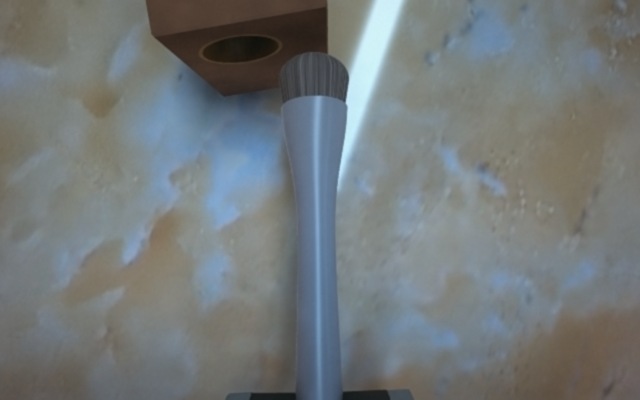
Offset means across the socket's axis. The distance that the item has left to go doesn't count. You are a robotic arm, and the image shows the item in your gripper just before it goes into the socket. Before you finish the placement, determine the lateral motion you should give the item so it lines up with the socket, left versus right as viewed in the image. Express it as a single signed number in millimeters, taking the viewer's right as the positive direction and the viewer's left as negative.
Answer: -17 mm

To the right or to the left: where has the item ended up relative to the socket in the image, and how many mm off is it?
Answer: To the right, 17 mm

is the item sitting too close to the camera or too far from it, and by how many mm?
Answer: too close to the camera, 4 mm

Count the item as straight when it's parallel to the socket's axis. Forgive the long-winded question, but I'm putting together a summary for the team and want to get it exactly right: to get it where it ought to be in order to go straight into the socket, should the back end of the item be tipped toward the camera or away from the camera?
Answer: Away

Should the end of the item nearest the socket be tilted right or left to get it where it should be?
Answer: left

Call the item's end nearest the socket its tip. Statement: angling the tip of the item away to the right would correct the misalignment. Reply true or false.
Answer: false

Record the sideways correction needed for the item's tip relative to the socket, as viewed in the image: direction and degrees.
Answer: Left, 9°
